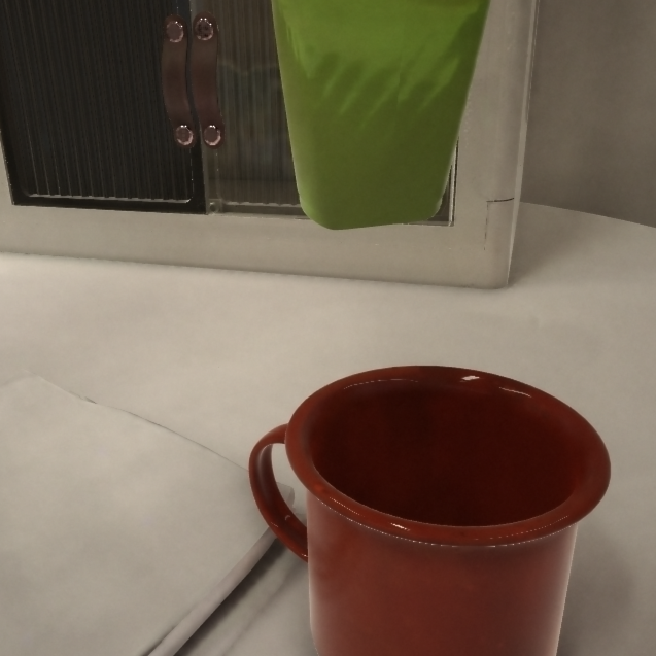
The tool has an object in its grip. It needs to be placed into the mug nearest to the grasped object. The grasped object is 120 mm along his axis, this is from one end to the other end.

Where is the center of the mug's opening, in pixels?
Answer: (439, 433)
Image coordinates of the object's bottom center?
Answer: (369, 201)
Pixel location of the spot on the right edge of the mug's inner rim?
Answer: (591, 443)
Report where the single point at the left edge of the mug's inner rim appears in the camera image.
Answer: (300, 423)
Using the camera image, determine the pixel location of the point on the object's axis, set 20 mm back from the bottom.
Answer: (373, 122)
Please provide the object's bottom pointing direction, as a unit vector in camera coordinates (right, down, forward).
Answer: [0.07, 0.77, 0.64]
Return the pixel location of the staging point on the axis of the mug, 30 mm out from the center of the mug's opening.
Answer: (445, 341)
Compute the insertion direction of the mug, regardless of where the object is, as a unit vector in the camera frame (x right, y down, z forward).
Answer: [0.06, 0.91, 0.41]
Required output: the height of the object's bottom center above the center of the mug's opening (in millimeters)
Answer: 74.3
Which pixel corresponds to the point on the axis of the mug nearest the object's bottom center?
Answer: (455, 183)
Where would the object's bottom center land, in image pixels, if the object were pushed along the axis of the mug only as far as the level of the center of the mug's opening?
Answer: (365, 461)
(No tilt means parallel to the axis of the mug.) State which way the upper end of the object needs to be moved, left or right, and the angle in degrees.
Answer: Left, 2.8 degrees
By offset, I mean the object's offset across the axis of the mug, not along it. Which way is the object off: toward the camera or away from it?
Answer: Toward the camera, 17.6 mm.
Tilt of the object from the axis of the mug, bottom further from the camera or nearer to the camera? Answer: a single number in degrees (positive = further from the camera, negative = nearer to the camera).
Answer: 15.3
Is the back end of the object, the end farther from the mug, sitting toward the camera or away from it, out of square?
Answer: Toward the camera
